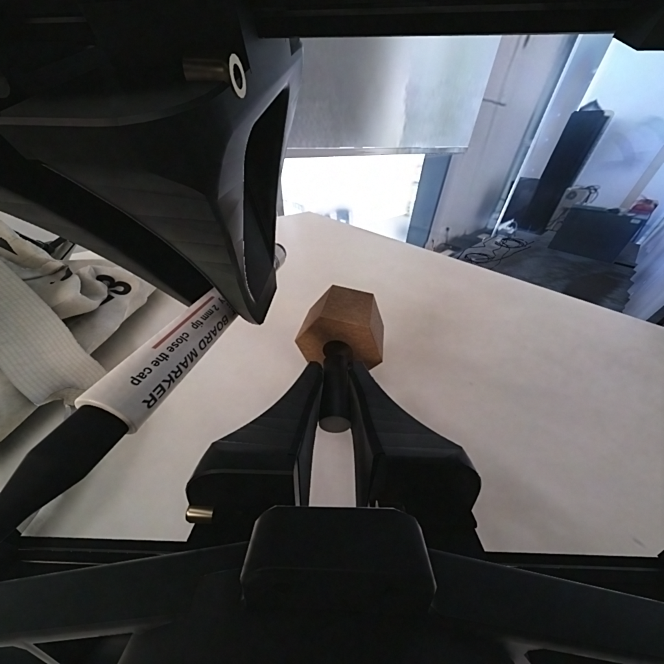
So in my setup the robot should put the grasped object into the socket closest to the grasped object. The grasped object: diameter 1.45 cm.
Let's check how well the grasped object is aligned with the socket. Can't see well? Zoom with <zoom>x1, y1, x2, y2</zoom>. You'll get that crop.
<zoom>250, 330, 380, 460</zoom>
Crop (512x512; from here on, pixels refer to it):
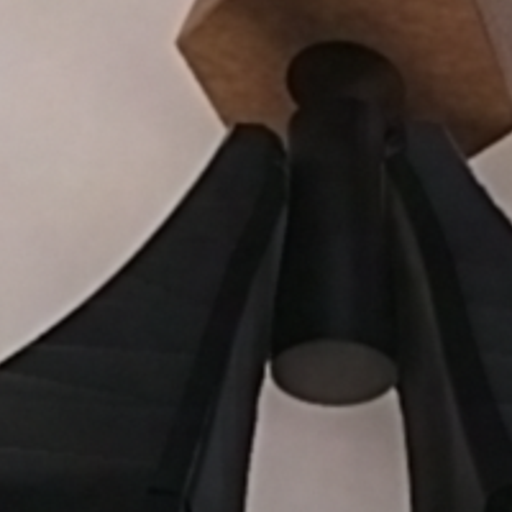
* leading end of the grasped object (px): (339, 131)
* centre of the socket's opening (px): (345, 87)
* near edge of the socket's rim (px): (356, 42)
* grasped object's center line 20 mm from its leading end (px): (336, 254)
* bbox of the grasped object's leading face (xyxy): [286, 94, 392, 166]
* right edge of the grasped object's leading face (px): (391, 138)
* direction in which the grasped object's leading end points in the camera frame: [0.03, -0.64, 0.77]
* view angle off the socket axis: 45°
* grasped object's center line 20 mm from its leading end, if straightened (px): (309, 251)
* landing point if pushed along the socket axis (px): (343, 115)
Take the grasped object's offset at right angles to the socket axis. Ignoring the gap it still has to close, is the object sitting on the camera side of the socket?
No
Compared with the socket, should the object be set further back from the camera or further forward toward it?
Further forward
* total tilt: 9°
